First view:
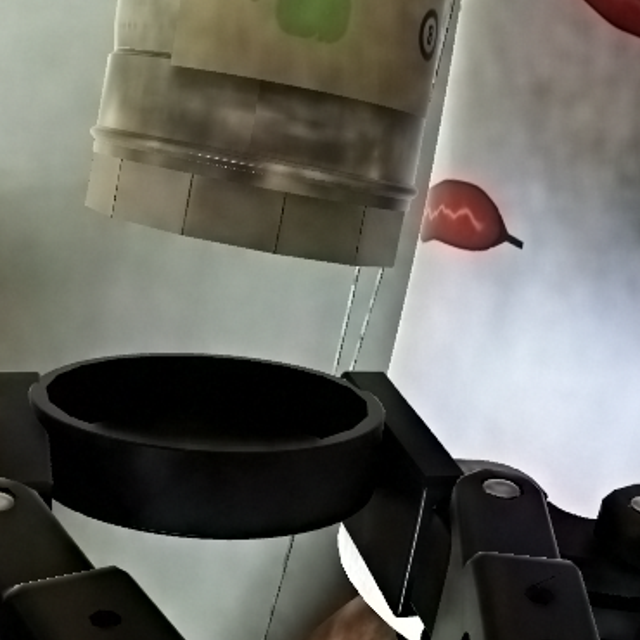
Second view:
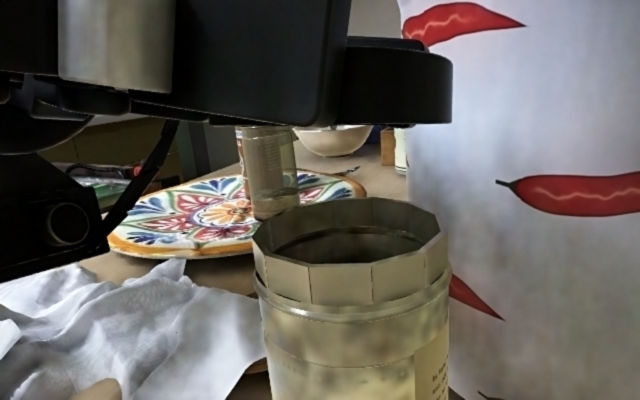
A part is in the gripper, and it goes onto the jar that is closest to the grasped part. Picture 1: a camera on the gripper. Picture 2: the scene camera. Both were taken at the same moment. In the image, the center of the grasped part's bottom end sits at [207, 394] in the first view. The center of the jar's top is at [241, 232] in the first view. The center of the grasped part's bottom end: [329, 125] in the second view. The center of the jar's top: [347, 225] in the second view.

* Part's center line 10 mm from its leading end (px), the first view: [202, 462]
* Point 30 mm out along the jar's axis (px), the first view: [200, 437]
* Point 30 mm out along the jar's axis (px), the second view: [338, 91]
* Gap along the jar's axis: 23 mm
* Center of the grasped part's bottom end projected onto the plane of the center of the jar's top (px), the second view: [337, 225]
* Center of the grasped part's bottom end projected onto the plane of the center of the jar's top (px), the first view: [239, 233]
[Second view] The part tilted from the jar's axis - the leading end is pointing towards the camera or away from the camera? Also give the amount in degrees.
7.1° towards
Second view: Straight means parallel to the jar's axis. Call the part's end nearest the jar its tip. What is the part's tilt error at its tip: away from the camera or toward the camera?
The tip is off by 7.1° toward the camera.
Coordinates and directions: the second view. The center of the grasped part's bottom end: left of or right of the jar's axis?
Left
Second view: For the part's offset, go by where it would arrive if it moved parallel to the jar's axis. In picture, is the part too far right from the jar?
No
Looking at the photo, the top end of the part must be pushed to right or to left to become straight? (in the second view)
left
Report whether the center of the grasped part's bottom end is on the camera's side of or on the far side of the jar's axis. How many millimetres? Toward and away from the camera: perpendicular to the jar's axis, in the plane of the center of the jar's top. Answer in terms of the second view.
0 mm
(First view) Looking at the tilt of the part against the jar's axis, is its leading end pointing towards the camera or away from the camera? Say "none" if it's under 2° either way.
Towards
